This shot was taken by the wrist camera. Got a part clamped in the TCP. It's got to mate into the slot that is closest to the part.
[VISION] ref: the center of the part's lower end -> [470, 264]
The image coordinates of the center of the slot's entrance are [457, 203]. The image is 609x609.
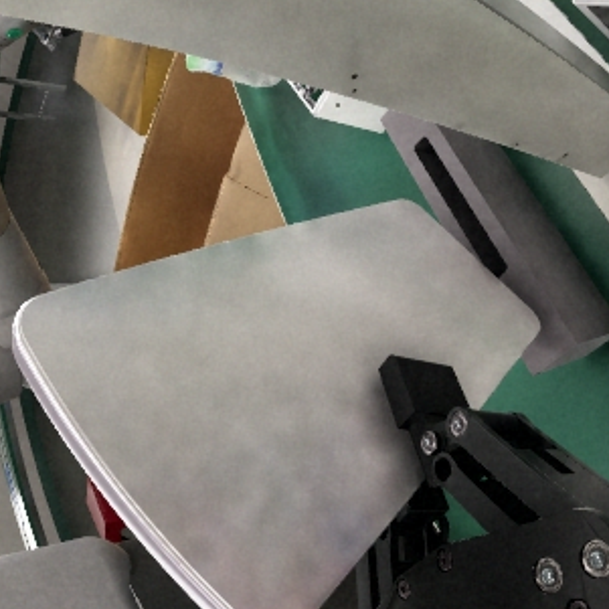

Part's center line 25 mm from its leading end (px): [446, 279]
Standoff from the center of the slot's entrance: 12.1 mm
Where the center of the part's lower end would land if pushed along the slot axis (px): [487, 264]
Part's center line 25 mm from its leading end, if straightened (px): [432, 264]
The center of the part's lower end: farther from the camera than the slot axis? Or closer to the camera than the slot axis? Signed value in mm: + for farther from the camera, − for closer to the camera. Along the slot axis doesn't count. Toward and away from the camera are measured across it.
-18.5
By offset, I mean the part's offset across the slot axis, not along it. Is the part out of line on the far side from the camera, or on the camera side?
On the camera side, 18.5 mm.
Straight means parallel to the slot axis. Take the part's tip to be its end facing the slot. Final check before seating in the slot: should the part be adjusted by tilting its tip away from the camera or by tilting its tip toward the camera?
It should be adjusted by tilting its tip 14° toward the camera.
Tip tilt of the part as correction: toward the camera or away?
As correction, the tip should be tilted 14° toward the camera.
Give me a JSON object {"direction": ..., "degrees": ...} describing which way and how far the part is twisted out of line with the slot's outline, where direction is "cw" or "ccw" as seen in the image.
{"direction": "ccw", "degrees": 9}
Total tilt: 18°
